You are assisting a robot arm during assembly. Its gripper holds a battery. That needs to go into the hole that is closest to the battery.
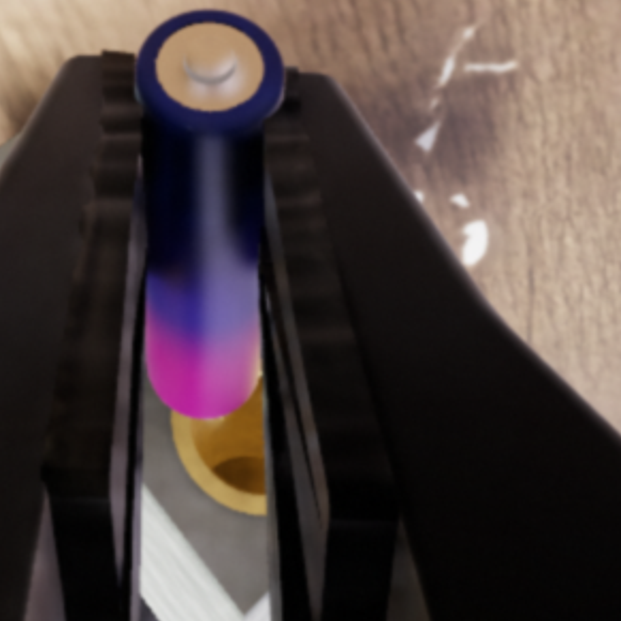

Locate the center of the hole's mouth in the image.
(260, 417)
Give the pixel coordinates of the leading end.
(203, 363)
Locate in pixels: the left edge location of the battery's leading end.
(146, 357)
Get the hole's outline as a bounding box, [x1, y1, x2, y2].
[189, 346, 331, 494]
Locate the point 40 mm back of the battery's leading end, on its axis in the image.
(209, 95)
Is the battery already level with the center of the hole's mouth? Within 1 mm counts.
no
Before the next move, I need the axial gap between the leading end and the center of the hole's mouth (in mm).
11.5 mm
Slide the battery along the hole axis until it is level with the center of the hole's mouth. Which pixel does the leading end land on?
(201, 418)
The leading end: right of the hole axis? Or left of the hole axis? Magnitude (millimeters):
left, 5.5 mm
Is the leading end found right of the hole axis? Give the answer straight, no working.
no
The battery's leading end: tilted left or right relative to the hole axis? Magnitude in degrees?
0 deg
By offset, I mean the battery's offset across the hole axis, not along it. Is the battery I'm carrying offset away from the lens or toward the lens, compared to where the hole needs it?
It's offset toward the lens.
